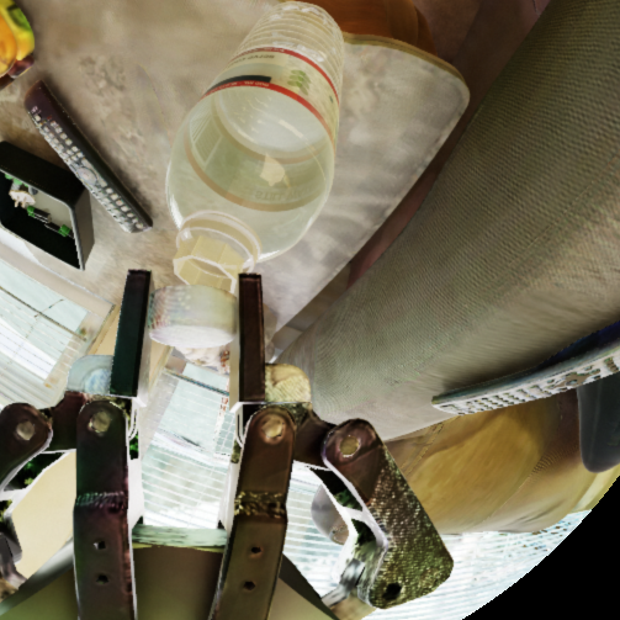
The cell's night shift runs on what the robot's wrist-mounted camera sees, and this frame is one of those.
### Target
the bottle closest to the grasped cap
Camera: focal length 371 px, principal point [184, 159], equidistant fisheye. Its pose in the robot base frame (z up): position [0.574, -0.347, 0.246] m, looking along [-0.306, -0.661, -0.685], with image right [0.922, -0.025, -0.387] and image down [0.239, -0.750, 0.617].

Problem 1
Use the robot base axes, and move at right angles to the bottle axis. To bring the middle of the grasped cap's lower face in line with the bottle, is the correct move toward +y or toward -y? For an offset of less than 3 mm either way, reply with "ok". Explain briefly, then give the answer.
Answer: Move to the right ≈ -0.1 mm, along [0.98, -0.19, 0.00]
Move away from the viewer ≈ -0.9 mm, along [-0.19, -0.98, 0.00]
y: -0.1 × -0.19 + -0.9 × -0.98 = 0.9 mm
So: ok
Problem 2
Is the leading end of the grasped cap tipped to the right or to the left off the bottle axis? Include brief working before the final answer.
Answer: Leading end at [192, 302]
10 mm back along its center line: [191, 334]
If it were straight, that would be at [179, 331]
The difference has a component of 12.3 px to the right
At about 3.56 px/mm, that's 12.3 / 3.56 = 3.5 mm
Its back end leans asin(3.5 / 10) = 20° that way, so its leading end points to the left
So: Left
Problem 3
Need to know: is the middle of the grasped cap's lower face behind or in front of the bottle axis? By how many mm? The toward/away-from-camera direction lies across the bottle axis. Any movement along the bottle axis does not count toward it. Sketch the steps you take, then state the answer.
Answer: Leading end at [192, 302], bottle at [203, 277]
Gap along the axis ≈ 9.0 mm
Pushed straight on, it lands at [203, 278]
Its miss has a component of 1.3 px away from the viewer
Scale that way ≈ 1.55 px/mm
Offset = 1.3 / 1.55 = 0.8 mm
So: Behind, 0.8 mm
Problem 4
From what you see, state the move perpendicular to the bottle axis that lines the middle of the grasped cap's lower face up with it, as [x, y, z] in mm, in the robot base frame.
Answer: [0.0, 0.9, 0.0]
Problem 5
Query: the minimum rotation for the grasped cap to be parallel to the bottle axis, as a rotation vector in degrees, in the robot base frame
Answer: [-4, -20, 0]
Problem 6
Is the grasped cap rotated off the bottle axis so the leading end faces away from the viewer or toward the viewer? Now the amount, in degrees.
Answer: 0 degrees
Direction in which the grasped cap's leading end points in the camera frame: [0.05, -0.71, 0.70]
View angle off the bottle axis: 62 degrees
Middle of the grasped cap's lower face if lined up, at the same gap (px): [192, 301]
